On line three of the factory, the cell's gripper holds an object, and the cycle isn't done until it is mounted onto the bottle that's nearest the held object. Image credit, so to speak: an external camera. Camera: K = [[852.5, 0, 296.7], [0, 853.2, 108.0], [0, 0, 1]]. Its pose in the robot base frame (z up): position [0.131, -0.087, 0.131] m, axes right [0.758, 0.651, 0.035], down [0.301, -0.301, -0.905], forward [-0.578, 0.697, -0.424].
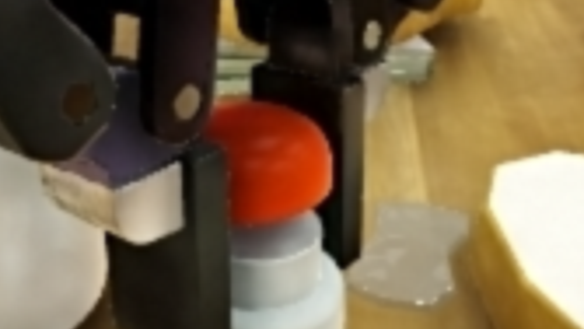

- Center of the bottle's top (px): (258, 223)
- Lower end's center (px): (244, 182)
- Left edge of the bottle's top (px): (192, 222)
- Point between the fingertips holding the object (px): (240, 288)
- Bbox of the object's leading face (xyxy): [155, 145, 332, 227]
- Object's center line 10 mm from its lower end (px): (243, 127)
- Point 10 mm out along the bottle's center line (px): (259, 171)
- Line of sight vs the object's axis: 63°
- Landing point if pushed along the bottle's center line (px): (243, 216)

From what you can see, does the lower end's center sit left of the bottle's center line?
Yes

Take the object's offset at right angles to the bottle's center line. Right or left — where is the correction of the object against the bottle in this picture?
Right

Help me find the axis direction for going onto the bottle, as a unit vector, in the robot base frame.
[0.00, 0.00, -1.00]

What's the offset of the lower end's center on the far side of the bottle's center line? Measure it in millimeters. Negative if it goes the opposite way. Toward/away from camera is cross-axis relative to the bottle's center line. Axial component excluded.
2.2

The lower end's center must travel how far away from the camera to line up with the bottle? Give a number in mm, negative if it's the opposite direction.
-2.2

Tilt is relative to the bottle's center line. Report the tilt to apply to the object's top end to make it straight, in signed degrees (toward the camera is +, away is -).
+3°

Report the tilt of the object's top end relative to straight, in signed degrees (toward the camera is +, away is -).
-3°

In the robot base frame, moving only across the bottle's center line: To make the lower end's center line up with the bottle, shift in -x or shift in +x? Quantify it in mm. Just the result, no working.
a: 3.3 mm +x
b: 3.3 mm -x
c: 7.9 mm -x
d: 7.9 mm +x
a

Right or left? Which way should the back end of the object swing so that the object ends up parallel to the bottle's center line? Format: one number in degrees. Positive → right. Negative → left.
1
